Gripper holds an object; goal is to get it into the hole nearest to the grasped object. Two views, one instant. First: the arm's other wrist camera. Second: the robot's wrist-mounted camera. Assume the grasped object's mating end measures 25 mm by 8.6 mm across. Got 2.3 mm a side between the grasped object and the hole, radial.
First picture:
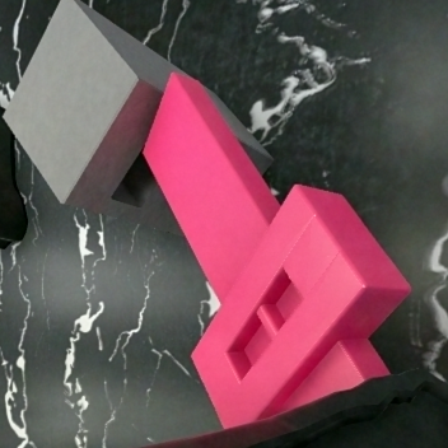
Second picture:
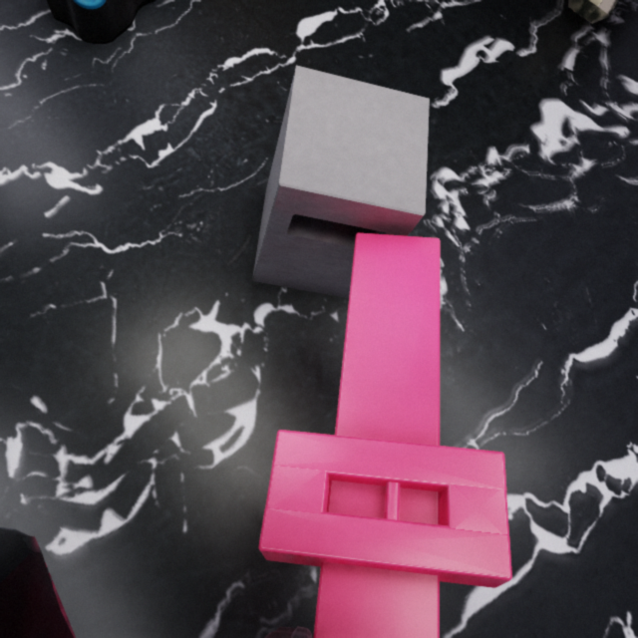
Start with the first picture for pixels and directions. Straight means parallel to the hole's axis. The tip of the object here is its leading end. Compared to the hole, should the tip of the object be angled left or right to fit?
Left.
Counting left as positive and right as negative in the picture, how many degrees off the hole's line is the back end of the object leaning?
7°
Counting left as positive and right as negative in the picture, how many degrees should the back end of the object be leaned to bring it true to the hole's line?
-7°
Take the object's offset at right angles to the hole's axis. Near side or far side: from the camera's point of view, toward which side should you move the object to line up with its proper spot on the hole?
Far side
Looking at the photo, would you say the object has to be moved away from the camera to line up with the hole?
Yes
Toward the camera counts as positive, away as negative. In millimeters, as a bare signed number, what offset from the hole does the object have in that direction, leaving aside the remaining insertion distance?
14
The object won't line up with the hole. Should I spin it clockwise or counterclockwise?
Spin it 16° clockwise.
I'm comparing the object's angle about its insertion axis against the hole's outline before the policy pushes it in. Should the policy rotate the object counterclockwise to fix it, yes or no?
No.
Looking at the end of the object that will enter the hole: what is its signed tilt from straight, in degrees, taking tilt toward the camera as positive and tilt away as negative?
-9°
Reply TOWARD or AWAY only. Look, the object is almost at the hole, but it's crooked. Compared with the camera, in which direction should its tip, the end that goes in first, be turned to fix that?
TOWARD
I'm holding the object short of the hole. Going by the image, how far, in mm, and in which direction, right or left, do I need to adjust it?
14 mm, left
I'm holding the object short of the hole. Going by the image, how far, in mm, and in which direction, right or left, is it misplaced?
14 mm, right
